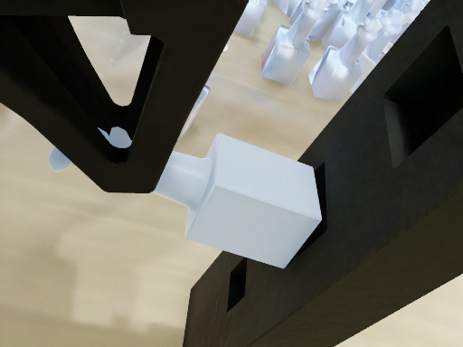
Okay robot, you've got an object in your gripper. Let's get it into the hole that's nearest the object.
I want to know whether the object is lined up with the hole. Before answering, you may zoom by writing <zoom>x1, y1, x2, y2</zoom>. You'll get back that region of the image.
<zoom>120, 67, 400, 347</zoom>
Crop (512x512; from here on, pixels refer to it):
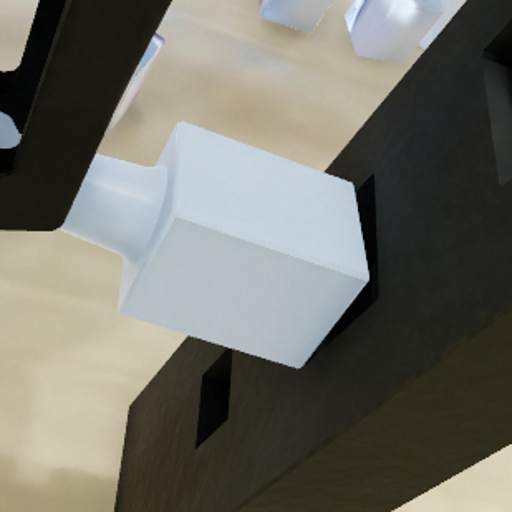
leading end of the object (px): (328, 275)
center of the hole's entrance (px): (338, 270)
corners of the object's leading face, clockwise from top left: (355, 181), (372, 279), (300, 372), (292, 272)
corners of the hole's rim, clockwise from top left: (374, 171), (379, 298), (303, 366), (306, 247)
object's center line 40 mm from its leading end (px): (106, 201)
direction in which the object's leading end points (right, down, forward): [0.92, 0.32, 0.24]
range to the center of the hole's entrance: 16.2 cm
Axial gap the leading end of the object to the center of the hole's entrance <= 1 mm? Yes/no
yes
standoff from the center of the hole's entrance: 0.9 mm
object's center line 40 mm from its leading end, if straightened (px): (104, 208)
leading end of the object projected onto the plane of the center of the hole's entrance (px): (332, 277)
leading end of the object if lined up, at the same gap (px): (334, 268)
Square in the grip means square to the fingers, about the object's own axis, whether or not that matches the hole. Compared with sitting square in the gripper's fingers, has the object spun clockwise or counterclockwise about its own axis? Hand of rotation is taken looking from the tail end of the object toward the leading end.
counterclockwise
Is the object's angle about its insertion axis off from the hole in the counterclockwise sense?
Yes.
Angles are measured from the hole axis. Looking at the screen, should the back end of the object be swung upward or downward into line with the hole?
downward
